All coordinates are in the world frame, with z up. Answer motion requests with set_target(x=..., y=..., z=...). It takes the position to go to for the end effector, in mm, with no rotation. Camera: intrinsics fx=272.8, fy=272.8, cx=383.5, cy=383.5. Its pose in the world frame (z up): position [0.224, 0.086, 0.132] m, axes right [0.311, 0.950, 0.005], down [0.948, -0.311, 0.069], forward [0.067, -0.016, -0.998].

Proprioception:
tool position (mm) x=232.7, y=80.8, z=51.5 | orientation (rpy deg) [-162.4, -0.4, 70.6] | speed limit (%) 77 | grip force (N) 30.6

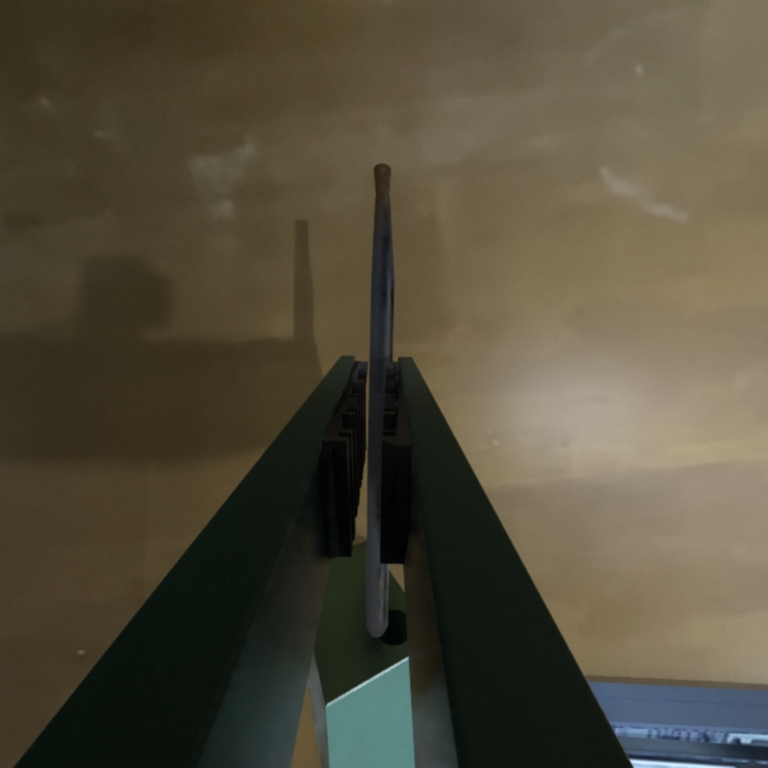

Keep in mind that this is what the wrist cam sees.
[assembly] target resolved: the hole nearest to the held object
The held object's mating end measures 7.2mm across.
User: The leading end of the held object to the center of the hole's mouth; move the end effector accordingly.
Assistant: set_target(x=236.0, y=85.8, z=48.9)
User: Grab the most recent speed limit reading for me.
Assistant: 77%
